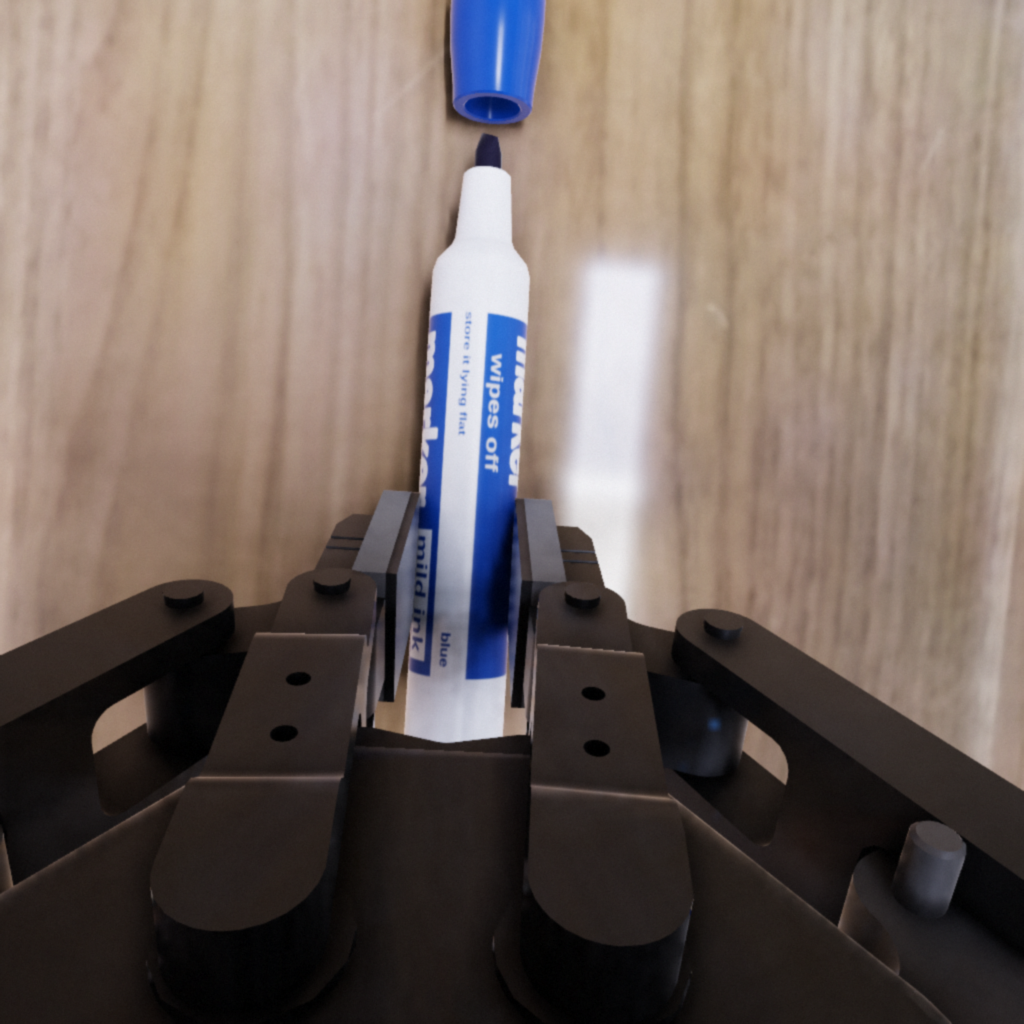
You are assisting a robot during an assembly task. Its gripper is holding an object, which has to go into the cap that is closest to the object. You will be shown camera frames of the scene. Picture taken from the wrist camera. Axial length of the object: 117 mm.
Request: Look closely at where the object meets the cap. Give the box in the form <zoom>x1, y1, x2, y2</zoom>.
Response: <zoom>320, 60, 610, 350</zoom>
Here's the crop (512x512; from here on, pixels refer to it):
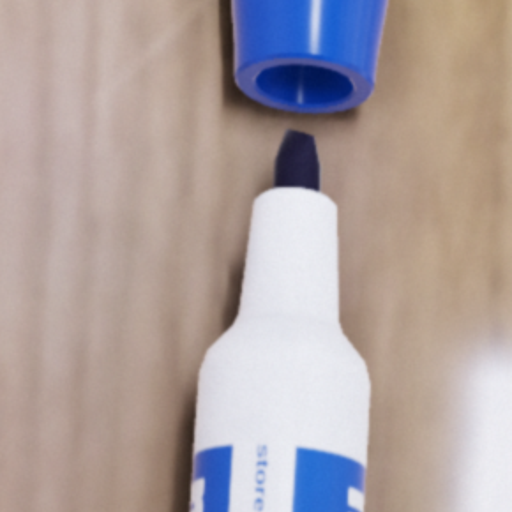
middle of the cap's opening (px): (304, 86)
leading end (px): (295, 123)
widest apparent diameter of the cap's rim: 97 px
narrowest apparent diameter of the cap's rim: 40 px
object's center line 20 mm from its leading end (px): (283, 312)
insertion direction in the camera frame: [0.06, -1.00, -0.06]
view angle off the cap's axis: 68°
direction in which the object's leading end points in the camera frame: [0.06, -1.00, 0.01]
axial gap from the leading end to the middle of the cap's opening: 6.2 mm
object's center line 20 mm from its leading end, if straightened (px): (284, 316)
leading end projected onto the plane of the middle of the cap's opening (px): (298, 63)
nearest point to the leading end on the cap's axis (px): (301, 144)
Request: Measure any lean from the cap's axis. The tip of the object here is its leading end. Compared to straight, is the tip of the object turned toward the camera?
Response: No
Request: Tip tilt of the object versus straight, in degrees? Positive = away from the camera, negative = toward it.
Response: +4°
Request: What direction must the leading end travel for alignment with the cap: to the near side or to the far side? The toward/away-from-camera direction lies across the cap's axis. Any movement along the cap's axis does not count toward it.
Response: far side
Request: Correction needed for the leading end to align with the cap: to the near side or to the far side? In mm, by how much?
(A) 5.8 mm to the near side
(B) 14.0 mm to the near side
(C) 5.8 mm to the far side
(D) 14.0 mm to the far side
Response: C
